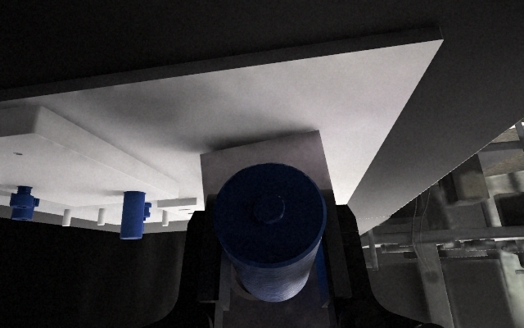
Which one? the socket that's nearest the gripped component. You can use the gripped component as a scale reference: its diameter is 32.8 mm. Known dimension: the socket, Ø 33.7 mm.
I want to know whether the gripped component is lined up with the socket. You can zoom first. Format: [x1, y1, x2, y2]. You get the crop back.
[190, 128, 390, 328]
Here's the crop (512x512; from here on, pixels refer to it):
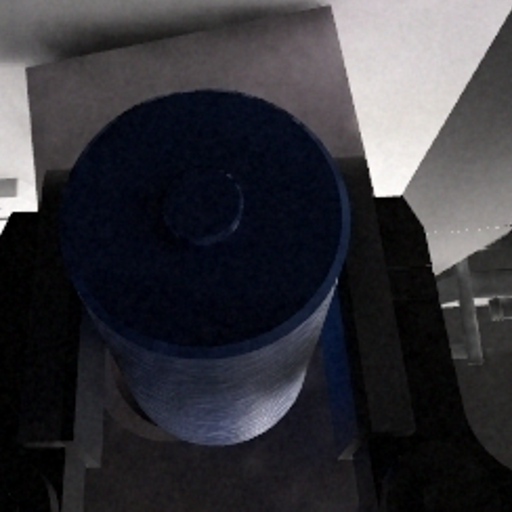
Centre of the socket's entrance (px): (167, 352)
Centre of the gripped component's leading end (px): (214, 345)
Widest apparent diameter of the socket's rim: 173 px
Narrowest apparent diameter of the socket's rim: 160 px
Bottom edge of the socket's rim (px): (166, 441)
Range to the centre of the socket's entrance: 16.7 cm
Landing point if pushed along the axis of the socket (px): (228, 344)
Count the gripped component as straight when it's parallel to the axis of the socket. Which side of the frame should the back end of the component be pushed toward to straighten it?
Left
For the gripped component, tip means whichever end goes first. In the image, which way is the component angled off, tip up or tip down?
Tip down
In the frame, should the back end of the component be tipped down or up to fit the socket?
down
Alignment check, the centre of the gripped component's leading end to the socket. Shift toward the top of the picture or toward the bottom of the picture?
Down
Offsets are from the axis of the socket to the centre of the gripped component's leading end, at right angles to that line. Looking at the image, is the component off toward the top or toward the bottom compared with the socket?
It's off toward the top of the image.
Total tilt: 16°
